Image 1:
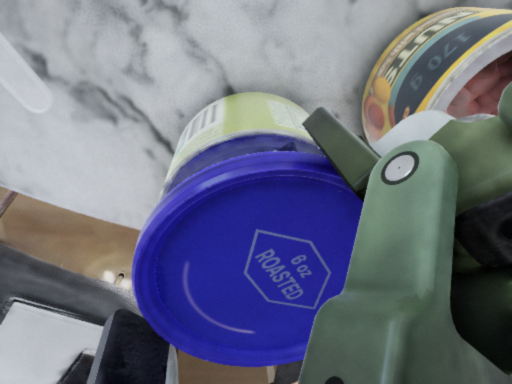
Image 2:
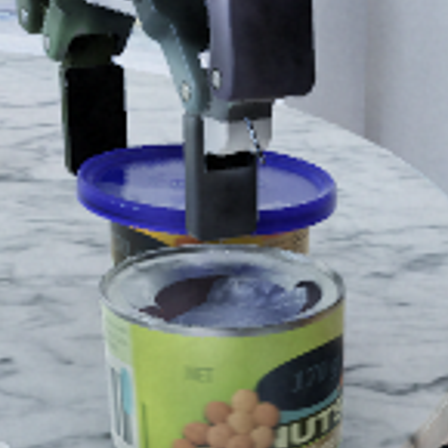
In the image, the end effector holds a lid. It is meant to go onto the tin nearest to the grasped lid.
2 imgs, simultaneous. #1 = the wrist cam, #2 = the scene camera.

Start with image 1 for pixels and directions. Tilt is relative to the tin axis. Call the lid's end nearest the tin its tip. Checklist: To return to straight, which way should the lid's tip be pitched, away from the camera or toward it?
The tip should be pitched 2° away from the camera.

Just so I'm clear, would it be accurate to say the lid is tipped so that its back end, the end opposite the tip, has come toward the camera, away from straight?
No

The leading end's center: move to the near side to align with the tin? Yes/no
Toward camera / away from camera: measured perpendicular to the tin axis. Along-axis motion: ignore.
No

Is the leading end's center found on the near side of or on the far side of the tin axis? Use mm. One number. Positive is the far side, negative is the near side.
-4.9
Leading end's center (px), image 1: (270, 269)
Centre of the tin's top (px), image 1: (260, 229)
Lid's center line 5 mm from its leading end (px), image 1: (272, 280)
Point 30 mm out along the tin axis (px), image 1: (269, 281)
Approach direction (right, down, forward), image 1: [-0.09, -0.50, 0.86]
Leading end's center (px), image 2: (208, 197)
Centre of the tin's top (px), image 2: (223, 282)
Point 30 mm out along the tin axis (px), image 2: (222, 197)
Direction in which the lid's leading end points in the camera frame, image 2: [-0.08, 0.88, 0.47]
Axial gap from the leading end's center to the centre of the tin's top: 29.6 mm
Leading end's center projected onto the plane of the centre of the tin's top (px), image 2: (210, 280)
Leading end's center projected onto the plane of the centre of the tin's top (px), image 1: (261, 219)

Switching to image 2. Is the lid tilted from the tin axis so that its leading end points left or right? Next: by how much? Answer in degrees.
Left, 2°

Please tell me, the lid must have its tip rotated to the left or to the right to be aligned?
To the right.

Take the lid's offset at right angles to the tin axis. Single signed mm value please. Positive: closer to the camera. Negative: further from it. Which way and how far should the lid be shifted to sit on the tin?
1.8

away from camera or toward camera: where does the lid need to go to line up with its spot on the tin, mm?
toward camera, 1.8 mm
